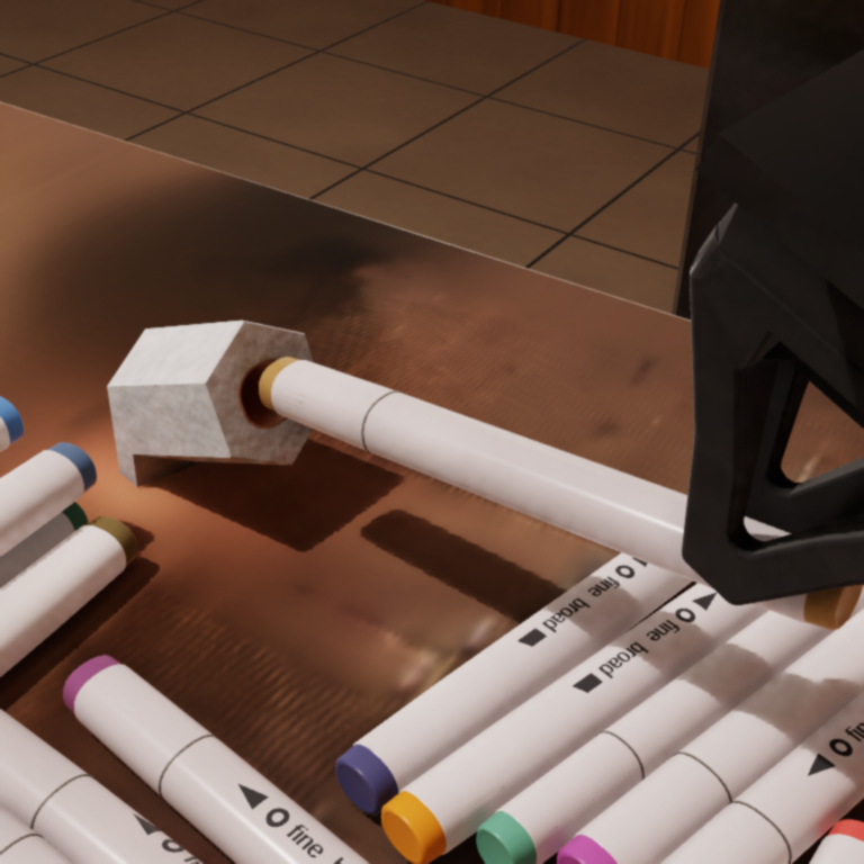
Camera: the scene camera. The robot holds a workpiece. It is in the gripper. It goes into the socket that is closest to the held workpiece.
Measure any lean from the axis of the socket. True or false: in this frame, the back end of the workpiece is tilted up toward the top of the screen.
False

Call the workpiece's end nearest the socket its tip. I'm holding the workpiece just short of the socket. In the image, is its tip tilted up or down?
Up

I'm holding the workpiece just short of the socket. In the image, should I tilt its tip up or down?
Down

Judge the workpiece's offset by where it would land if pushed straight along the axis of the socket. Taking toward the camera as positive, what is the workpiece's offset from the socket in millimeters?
2 mm

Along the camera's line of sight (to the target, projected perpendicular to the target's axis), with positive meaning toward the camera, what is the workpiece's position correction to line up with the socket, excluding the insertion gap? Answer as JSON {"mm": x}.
{"mm": -2}

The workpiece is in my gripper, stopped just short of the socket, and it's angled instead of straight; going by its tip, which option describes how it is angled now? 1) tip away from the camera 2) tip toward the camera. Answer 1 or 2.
2

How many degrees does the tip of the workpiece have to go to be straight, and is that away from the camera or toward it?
8°, away from the camera

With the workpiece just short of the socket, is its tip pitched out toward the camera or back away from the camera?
Out toward the camera

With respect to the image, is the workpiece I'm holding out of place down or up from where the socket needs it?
up

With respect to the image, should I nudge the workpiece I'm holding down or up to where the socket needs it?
down
